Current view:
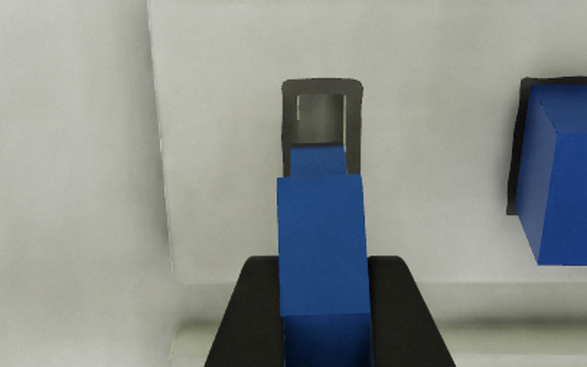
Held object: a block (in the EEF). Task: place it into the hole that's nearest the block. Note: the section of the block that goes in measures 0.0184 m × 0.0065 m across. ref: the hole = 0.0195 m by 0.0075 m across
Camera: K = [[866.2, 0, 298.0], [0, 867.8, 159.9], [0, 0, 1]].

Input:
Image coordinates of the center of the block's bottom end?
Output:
(319, 204)
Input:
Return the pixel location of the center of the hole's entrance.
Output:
(321, 151)
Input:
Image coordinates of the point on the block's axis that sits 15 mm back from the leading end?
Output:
(323, 280)
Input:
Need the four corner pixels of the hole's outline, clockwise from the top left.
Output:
(297, 93), (347, 93), (344, 205), (298, 205)
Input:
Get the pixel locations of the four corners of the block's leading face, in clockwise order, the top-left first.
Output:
(290, 143), (343, 141), (345, 261), (296, 262)
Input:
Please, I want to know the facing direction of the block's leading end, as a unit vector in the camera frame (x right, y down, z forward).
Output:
[-0.01, -0.52, 0.85]
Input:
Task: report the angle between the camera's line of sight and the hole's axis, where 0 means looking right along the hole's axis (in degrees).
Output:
28°
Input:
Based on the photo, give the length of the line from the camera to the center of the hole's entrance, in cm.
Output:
13.4 cm
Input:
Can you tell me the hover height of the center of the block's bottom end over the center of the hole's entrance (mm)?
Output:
24.0 mm
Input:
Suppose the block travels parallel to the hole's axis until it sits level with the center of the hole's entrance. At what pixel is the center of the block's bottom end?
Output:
(318, 123)
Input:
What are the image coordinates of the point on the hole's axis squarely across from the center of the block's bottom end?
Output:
(323, 236)
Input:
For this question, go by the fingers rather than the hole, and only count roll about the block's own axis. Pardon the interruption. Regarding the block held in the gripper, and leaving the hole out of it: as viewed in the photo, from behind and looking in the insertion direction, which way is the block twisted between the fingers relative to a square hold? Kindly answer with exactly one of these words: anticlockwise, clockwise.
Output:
anticlockwise
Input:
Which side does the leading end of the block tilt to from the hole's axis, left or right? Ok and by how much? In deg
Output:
left, 1°
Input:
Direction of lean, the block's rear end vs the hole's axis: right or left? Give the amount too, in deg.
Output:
right, 1°
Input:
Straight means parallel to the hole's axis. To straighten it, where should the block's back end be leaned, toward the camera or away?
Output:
It should be leaned toward the camera.
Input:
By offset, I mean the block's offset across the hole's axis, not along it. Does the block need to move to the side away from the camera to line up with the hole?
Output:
Yes
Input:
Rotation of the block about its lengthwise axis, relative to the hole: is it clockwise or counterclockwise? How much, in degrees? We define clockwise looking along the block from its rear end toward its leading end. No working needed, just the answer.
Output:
counterclockwise, 2°
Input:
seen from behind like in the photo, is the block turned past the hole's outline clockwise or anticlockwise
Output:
anticlockwise
